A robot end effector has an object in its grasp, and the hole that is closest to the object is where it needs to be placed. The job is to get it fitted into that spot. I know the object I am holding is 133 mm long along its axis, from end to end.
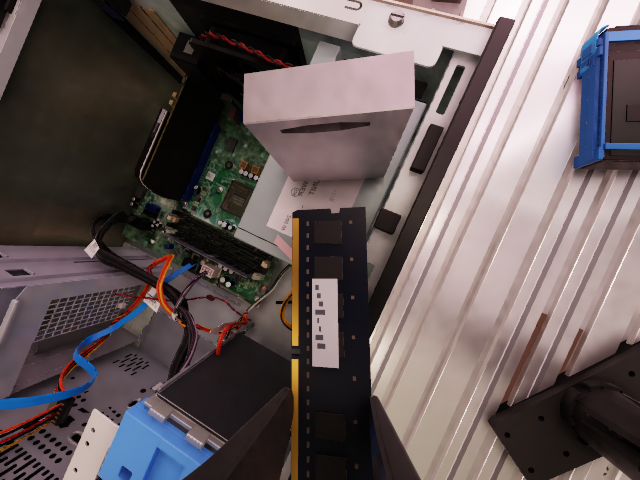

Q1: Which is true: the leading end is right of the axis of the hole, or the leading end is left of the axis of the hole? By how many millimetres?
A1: Right, 2 mm
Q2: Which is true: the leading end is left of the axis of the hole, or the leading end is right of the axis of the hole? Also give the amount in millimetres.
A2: Right, 2 mm
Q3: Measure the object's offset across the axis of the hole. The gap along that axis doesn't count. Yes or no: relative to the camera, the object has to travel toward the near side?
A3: Yes
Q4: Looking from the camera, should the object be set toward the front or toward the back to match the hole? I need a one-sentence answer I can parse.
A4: It should be set toward the front.
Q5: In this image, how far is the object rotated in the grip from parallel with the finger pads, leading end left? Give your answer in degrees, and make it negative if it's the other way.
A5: 0
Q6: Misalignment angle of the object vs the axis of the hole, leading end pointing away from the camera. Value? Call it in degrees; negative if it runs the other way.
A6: 3
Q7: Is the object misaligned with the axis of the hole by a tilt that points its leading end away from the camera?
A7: Yes
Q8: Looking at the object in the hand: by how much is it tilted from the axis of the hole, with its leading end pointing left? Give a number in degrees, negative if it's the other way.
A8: 1
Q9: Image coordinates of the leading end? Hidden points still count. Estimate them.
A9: (328, 209)
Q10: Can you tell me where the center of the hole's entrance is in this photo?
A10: (323, 127)
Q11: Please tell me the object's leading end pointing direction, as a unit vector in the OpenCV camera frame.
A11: [-0.01, -0.99, 0.10]
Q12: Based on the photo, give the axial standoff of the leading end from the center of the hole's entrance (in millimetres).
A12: 25 mm
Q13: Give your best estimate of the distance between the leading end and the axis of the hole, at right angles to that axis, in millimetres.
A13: 15 mm
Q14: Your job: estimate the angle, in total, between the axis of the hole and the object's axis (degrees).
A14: 3 degrees
